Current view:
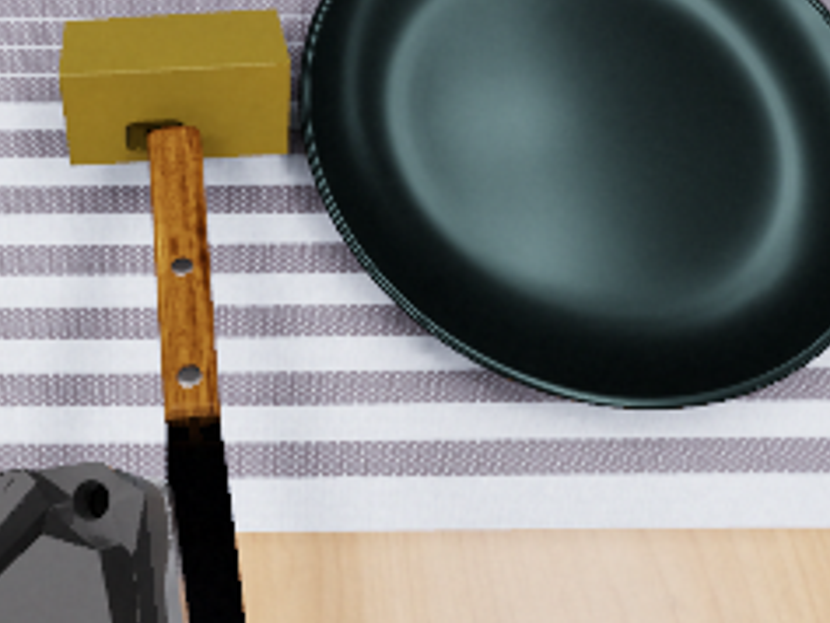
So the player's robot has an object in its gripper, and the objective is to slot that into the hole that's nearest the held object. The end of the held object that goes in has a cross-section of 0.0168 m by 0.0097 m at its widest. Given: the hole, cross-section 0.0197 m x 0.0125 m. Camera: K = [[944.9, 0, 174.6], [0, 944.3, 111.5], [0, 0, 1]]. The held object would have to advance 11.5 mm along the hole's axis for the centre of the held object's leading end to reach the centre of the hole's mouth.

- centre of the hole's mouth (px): (155, 136)
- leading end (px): (173, 134)
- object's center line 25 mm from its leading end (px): (178, 191)
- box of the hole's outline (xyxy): [124, 120, 185, 152]
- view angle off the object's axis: 42.7°
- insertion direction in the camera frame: [-0.03, -0.57, 0.82]
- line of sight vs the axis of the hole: 36.0°
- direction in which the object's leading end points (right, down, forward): [-0.05, -0.66, 0.75]
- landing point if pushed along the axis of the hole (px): (172, 113)
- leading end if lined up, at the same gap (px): (155, 157)

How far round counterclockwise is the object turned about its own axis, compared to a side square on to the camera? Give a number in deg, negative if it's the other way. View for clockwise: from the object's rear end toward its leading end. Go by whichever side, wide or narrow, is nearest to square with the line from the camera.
2.0

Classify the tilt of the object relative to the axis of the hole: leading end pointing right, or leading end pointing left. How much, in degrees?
0.8° left

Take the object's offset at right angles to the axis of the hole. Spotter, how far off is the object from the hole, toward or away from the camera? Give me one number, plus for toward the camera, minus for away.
+9 mm

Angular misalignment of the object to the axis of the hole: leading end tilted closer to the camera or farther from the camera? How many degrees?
6.8° closer

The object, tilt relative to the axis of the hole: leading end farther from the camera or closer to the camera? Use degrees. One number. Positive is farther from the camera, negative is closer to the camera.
-6.8

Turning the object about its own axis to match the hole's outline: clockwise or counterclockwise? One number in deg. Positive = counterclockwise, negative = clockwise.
-2.7
